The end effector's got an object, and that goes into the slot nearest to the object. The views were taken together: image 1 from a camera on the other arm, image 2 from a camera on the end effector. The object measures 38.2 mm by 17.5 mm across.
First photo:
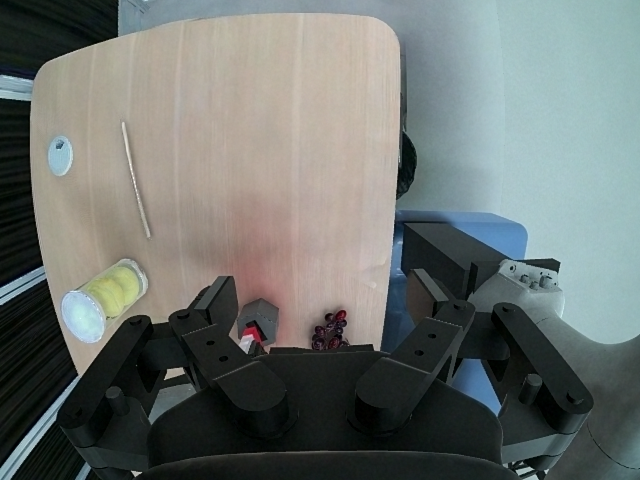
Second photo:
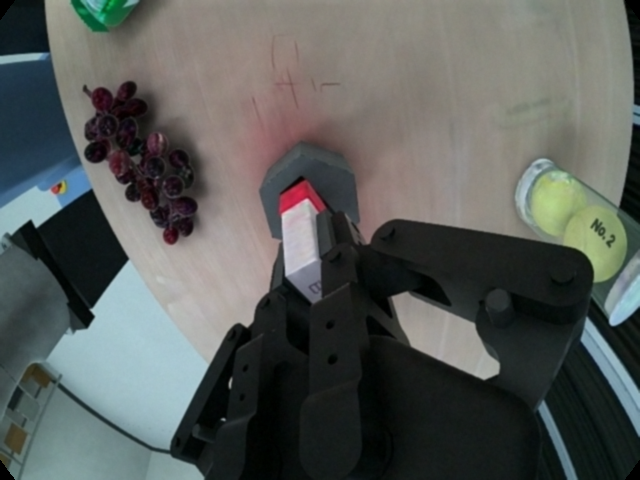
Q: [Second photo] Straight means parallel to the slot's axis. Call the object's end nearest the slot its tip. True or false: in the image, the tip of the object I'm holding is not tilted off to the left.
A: False
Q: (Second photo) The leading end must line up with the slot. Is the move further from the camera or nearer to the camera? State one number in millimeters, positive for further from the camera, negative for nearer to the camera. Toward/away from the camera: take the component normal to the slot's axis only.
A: +3.0
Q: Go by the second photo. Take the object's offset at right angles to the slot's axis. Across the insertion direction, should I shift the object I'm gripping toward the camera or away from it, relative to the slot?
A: I should shift it away from the camera.
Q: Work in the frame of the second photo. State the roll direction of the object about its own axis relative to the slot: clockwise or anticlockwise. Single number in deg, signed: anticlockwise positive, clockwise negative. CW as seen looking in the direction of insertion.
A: -8
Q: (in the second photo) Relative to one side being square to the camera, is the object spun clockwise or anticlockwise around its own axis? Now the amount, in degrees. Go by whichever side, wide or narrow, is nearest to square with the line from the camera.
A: anticlockwise, 24°
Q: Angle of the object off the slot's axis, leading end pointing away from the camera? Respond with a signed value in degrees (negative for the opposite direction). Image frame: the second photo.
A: -3
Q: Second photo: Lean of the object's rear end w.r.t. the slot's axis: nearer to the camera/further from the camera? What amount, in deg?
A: further, 3°
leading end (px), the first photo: (254, 338)
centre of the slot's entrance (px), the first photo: (256, 331)
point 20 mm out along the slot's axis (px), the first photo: (254, 338)
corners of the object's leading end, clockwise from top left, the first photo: (244, 329), (255, 326), (264, 347), (254, 350)
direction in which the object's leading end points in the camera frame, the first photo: [0.00, -0.20, 0.98]
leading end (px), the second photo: (311, 212)
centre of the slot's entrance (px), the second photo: (311, 206)
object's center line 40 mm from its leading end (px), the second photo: (318, 255)
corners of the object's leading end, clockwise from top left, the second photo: (279, 195), (306, 178), (340, 228), (315, 242)
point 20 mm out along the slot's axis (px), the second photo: (312, 221)
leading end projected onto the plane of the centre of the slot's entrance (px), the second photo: (310, 202)
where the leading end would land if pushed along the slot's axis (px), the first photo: (256, 333)
